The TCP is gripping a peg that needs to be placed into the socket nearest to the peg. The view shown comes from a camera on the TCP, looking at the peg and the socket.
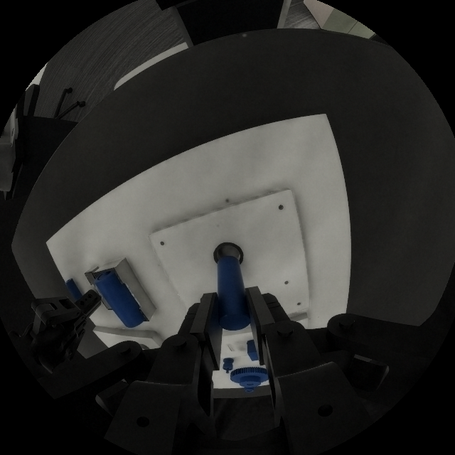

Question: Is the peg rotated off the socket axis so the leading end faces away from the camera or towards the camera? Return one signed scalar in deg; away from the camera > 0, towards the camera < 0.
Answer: -5.0
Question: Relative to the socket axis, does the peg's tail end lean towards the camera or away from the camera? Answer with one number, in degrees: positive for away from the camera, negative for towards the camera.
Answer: 5.0
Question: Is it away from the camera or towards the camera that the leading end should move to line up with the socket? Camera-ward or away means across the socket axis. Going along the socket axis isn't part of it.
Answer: towards
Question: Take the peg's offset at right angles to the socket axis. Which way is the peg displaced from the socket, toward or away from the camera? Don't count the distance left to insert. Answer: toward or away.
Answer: away
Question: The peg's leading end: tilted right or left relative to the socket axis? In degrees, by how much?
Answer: 8.7° left
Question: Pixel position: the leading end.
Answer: [228, 264]
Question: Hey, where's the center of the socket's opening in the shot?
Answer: [228, 256]
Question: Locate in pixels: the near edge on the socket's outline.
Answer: [229, 245]
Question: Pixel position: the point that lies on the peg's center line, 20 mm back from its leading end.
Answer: [230, 283]
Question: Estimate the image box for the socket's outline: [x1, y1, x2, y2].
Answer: [216, 245, 240, 266]
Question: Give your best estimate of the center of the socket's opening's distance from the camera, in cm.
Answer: 12.3 cm
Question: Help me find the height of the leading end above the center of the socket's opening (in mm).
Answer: 4.3
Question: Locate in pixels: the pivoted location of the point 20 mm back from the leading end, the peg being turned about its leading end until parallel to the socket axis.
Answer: [226, 281]
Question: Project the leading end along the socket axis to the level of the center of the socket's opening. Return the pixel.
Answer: [228, 261]
